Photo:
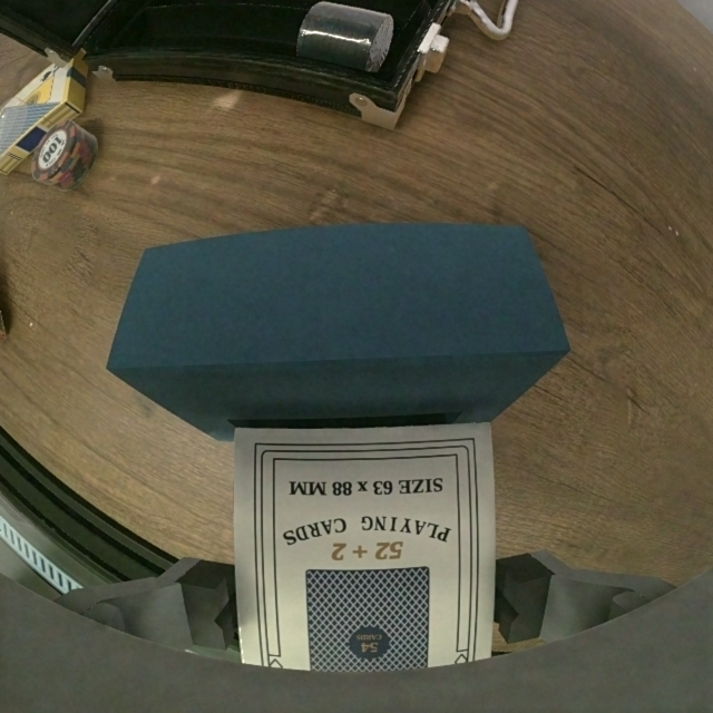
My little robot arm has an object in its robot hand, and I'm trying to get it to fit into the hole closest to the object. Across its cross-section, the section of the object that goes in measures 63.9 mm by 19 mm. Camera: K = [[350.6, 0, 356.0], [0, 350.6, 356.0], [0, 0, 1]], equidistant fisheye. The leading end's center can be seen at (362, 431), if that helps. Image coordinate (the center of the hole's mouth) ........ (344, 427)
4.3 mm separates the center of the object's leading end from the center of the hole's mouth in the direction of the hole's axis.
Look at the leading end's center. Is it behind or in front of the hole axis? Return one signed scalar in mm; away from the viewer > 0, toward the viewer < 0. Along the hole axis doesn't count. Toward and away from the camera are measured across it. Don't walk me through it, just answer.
-12.3
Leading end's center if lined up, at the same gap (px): (345, 441)
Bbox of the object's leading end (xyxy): [234, 421, 491, 434]
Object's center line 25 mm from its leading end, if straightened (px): (366, 526)
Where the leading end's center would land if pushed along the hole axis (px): (362, 416)
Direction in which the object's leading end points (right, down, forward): [-0.02, -0.95, 0.33]
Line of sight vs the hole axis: 75.8 degrees

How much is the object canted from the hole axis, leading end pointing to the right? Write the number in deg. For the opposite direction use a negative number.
0.8

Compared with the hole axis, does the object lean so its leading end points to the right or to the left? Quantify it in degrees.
0.8 degrees right

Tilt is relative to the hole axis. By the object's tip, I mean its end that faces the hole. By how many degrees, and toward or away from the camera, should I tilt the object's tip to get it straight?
6.8 degrees, away from the camera.

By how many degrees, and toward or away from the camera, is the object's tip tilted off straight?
6.8 degrees, toward the camera.
